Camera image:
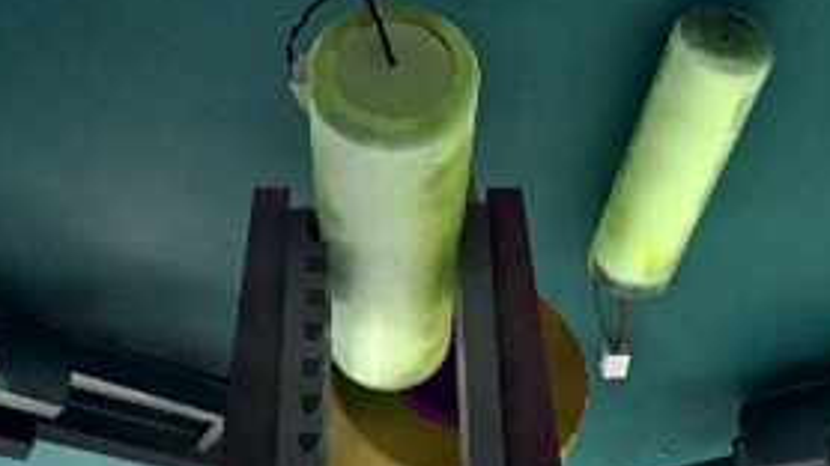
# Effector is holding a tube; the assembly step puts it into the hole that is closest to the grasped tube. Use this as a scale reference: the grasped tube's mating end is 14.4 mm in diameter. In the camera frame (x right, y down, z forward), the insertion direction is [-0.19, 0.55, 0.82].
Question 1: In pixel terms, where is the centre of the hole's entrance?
[461, 367]
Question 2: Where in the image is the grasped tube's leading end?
[388, 339]
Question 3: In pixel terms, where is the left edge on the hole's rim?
[401, 351]
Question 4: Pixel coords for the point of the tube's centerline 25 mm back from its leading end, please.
[390, 231]
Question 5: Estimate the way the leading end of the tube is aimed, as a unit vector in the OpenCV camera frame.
[-0.08, 0.42, 0.91]
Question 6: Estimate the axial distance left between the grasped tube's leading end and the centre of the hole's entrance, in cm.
0.44
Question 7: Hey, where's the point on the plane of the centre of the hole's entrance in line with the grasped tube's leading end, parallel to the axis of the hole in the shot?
[384, 359]
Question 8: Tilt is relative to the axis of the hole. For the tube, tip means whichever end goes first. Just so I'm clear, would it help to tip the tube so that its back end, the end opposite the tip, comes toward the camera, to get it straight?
No
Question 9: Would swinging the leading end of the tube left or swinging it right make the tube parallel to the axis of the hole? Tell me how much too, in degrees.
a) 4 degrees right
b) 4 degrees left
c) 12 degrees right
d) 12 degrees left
b
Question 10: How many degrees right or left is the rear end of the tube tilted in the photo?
4° left.
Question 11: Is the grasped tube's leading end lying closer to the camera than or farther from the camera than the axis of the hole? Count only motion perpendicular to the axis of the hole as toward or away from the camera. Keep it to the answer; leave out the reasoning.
closer
